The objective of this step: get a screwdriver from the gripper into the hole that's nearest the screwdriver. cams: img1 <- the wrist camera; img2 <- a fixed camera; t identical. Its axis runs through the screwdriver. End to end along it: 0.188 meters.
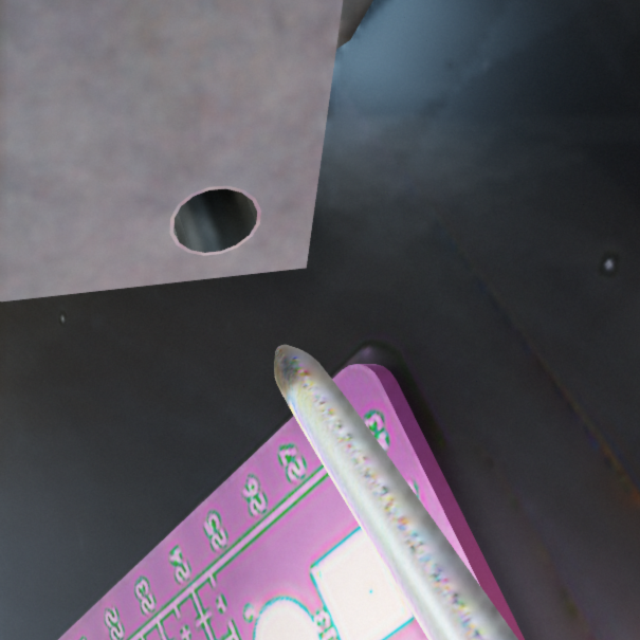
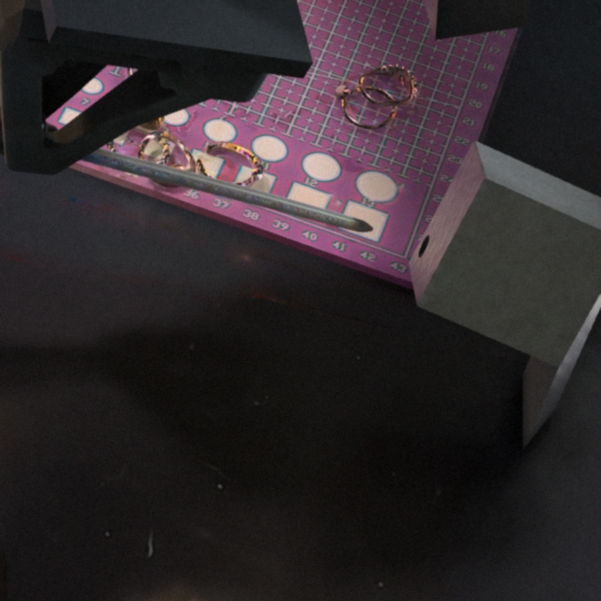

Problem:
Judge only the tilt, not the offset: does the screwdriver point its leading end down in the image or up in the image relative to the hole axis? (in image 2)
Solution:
up
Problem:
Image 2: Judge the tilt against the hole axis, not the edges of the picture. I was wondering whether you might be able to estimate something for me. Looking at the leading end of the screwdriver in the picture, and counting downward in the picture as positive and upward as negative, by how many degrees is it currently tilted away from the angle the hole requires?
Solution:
-7°
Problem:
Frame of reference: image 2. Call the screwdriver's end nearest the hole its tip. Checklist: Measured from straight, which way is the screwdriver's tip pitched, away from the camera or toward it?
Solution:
The tip is pitched 17° away from the camera.
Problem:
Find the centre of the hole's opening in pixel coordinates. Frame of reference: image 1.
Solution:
(215, 221)
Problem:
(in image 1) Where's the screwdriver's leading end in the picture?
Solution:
(281, 349)
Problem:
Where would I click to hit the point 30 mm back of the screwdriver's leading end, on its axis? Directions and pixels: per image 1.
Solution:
(426, 581)
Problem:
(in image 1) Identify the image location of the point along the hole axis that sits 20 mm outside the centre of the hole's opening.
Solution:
(275, 392)
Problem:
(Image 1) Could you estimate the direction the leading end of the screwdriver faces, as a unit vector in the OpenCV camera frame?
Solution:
[-0.46, -0.51, 0.72]
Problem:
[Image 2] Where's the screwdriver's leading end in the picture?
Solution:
(372, 229)
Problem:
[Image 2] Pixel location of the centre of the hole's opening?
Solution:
(424, 246)
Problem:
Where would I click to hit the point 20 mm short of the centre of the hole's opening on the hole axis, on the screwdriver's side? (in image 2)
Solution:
(363, 219)
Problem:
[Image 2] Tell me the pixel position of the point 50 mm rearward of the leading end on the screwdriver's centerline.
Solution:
(224, 186)
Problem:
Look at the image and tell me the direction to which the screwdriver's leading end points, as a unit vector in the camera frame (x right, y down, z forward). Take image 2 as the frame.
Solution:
[0.86, 0.23, 0.46]
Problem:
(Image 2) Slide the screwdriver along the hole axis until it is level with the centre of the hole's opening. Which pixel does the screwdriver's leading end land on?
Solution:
(421, 251)
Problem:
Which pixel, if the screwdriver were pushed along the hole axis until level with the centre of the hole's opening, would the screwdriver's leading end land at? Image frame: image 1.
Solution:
(232, 215)
